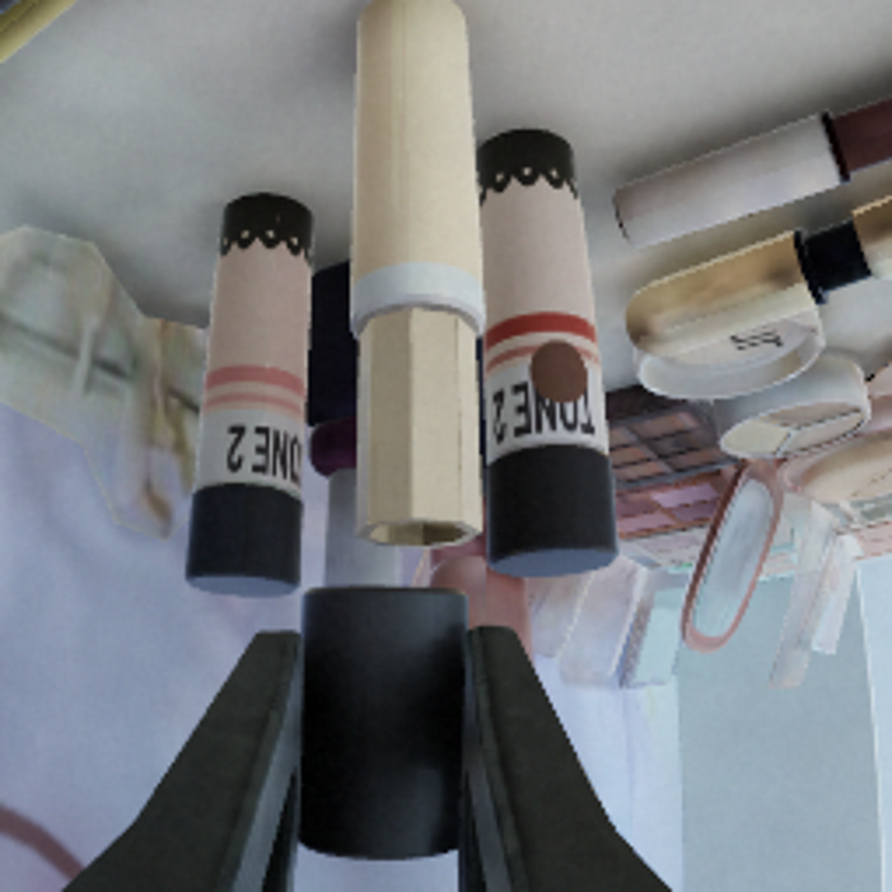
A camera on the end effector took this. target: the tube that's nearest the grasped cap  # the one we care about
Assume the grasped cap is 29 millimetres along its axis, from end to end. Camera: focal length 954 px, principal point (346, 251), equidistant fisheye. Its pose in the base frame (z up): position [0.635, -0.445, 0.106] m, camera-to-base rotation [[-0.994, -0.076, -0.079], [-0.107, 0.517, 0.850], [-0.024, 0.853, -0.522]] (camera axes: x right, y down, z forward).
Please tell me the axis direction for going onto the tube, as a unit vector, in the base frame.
[0.00, 0.00, -1.00]

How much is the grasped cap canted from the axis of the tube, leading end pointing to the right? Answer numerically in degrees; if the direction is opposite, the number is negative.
0

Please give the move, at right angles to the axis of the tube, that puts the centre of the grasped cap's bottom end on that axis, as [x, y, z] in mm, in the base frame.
[-3.6, -0.9, 0.0]

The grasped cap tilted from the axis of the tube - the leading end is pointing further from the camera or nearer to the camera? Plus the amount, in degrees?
nearer, 8°

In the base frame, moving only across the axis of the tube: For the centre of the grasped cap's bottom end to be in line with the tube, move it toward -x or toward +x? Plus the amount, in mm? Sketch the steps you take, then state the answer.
Move to the right ≈ 3.7 mm, along [-0.99, -0.16, 0.00]
Move further from the camera ≈ -0.3 mm, along [-0.16, 0.99, 0.00]
x: 3.7 × -0.99 + -0.3 × -0.16 = -3.6 mm
Answer: -x, 3.6 mm

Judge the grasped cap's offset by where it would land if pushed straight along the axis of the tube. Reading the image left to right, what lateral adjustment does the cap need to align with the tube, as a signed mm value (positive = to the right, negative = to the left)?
+3.7 mm

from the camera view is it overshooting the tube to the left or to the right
to the left
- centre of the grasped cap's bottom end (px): (385, 590)
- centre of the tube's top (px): (419, 534)
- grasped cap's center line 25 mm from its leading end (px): (380, 810)
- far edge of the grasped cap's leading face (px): (386, 595)
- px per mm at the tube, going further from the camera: 2.2
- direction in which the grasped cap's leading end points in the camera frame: [0.02, -0.91, 0.40]
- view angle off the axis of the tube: 76°
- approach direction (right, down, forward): [0.02, -0.85, 0.52]
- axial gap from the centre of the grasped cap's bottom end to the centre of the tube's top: 6.5 mm
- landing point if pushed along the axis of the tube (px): (385, 535)
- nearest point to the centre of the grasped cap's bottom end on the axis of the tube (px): (419, 590)
